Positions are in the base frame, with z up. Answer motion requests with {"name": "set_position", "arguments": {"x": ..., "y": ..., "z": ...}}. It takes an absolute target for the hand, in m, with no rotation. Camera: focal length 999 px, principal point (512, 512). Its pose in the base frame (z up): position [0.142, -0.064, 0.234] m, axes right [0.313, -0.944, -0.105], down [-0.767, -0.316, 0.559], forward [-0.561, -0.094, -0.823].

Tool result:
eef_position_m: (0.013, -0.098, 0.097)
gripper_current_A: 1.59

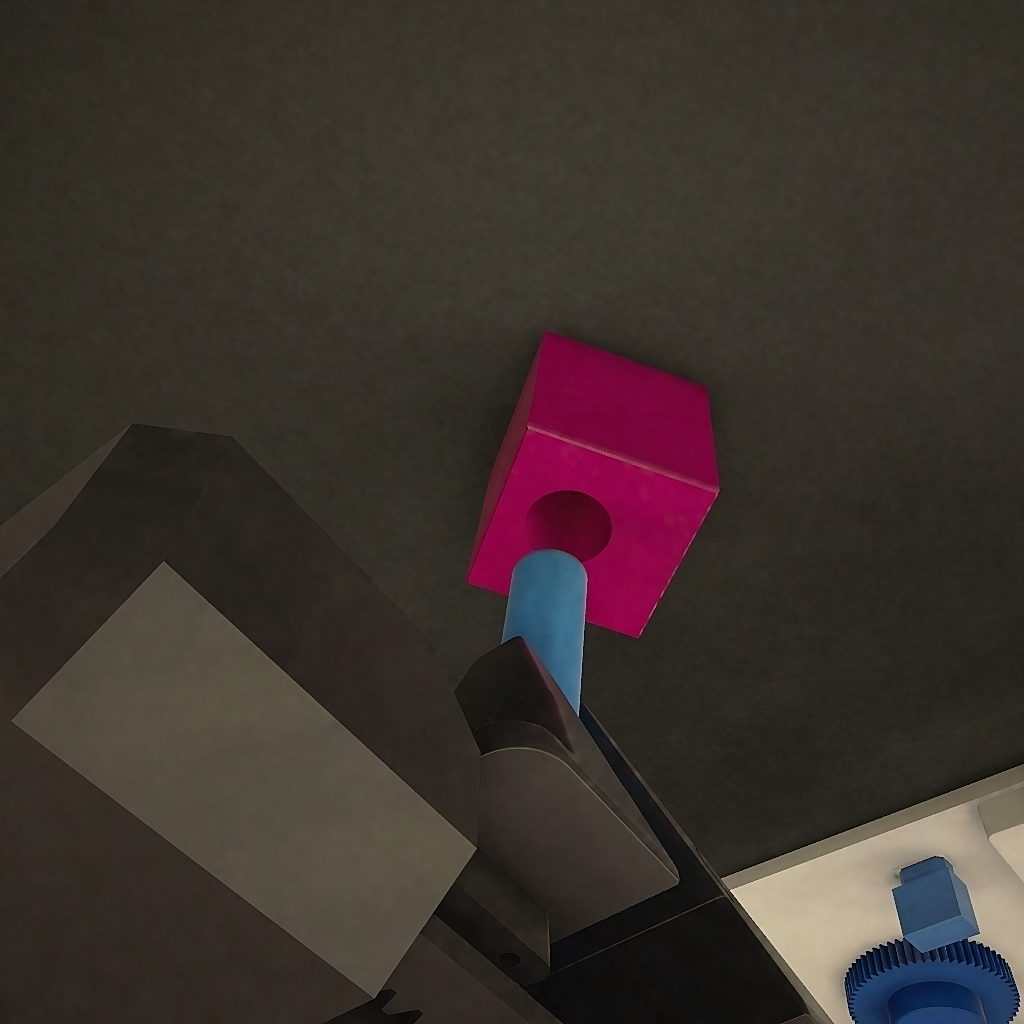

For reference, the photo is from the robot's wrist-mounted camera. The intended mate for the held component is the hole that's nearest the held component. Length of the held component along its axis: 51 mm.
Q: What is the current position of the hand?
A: (0.013, -0.098, 0.097)
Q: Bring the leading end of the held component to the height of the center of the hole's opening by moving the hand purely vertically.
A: {"name": "set_position", "arguments": {"x": 0.013, "y": -0.098, "z": 0.075}}
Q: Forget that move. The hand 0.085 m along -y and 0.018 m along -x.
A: {"name": "set_position", "arguments": {"x": -0.005, "y": -0.183, "z": 0.097}}
